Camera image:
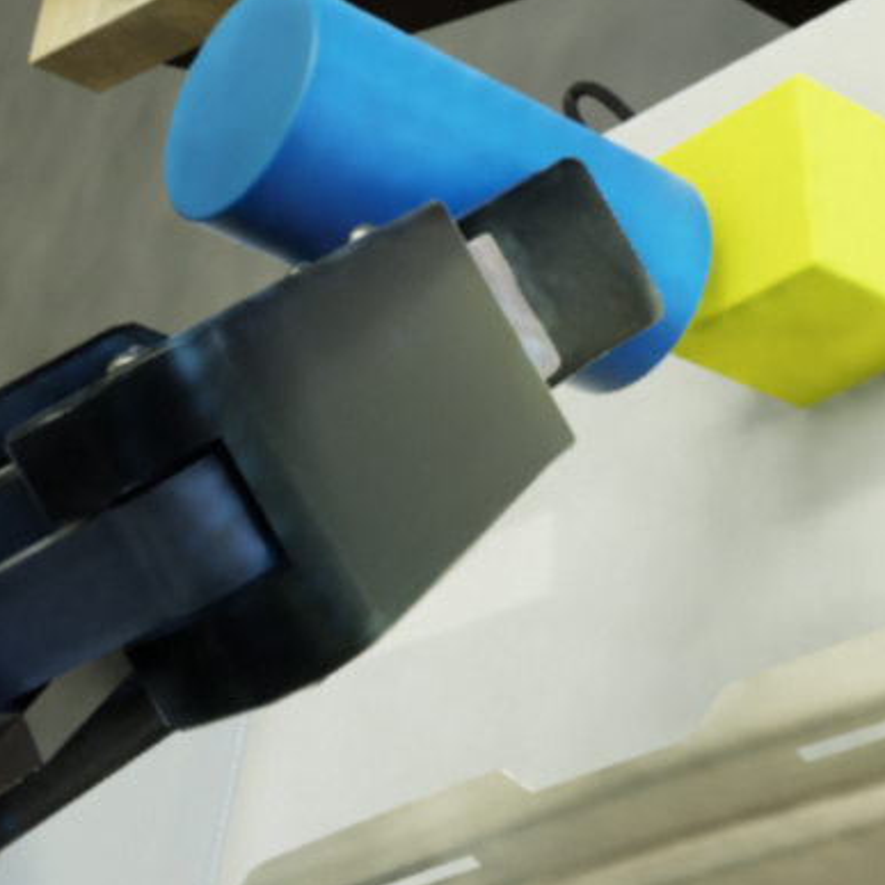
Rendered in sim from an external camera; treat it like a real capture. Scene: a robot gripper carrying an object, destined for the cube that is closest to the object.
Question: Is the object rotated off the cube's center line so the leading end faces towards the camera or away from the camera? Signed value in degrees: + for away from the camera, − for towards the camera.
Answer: -1
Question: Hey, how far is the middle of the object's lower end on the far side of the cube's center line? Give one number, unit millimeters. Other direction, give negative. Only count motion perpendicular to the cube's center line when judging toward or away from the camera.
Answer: 7.0
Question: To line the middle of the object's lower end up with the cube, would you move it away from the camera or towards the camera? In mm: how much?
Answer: Towards, 7.0 mm
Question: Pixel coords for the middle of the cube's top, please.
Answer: [723, 209]
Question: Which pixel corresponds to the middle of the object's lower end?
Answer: [629, 284]
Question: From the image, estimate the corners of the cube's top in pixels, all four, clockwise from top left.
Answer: [641, 161], [799, 66], [815, 262], [648, 349]
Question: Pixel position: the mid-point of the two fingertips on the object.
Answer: [518, 283]
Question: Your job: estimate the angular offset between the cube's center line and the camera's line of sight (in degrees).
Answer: 51 deg
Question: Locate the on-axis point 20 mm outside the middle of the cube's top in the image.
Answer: [606, 152]
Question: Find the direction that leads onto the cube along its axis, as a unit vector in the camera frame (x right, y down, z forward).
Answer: [0.76, 0.32, 0.57]
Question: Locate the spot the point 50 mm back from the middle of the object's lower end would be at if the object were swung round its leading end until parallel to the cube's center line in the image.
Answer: [313, 142]
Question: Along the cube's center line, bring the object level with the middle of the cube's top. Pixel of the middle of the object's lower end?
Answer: [646, 291]
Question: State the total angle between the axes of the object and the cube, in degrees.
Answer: 1 deg
